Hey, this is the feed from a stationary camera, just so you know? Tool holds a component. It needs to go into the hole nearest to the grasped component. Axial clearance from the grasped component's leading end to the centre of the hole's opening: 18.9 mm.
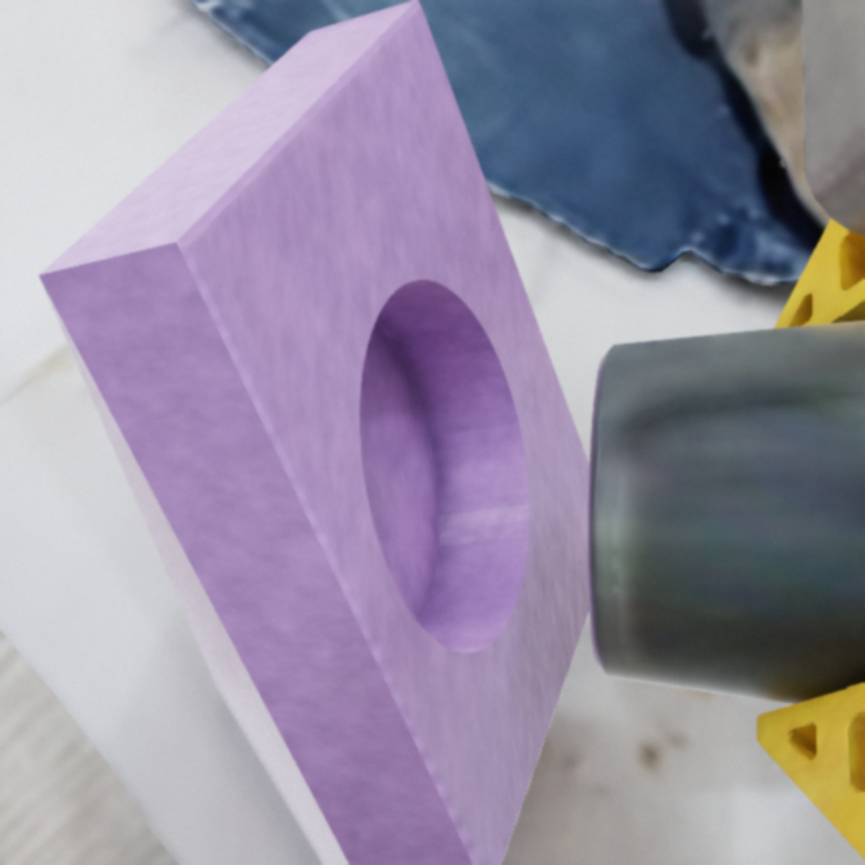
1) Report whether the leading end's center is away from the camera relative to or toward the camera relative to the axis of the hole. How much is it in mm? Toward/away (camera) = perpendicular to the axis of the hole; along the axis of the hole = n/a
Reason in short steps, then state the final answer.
Leading end at [601, 509], hole at [453, 464]
Gap along the axis ≈ 18.9 mm
Pushed straight in, it lands at [492, 523]
Its miss has a component of 30.2 px away from the camera
Scale that way ≈ 2.65 px/mm
Offset = 30.2 / 2.65 = 11.4 mm
Answer: Away, 11.4 mm
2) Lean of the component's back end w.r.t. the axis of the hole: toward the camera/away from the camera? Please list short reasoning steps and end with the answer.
If it were straight, the component would be seen about 70° from end-on
It's seen about 85° from end-on
Its back end leans 85 - 70 = 15° away from the camera, so its leading end points toward the camera
Answer: Away
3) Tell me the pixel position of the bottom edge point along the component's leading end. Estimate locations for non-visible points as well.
[599, 673]
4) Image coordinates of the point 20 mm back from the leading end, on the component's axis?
[732, 512]
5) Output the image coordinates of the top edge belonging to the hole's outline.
[428, 280]
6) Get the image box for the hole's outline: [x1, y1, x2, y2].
[359, 280, 529, 651]
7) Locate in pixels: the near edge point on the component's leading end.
[586, 523]
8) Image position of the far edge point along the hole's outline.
[525, 458]
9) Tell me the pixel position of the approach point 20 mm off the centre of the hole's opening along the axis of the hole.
[573, 446]
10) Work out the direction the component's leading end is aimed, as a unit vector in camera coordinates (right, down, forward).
[-0.98, -0.01, 0.19]
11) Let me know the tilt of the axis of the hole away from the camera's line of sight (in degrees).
65 deg
